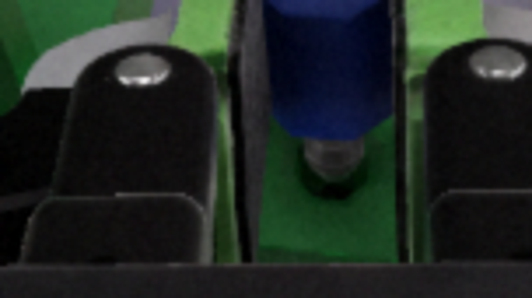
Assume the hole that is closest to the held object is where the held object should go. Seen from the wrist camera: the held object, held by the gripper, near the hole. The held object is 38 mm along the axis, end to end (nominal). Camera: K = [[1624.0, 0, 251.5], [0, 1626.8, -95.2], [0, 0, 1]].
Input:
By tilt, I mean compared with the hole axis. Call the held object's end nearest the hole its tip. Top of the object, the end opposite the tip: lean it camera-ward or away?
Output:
Camera-ward
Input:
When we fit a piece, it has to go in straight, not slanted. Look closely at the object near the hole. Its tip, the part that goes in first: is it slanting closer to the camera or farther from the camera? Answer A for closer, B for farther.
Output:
A
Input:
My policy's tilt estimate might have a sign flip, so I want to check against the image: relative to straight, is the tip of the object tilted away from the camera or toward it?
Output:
The tip is tilted toward the camera.
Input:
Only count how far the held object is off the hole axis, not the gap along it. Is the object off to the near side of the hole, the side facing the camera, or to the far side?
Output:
near
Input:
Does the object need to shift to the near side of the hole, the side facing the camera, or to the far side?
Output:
far
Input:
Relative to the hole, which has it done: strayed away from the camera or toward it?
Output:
toward
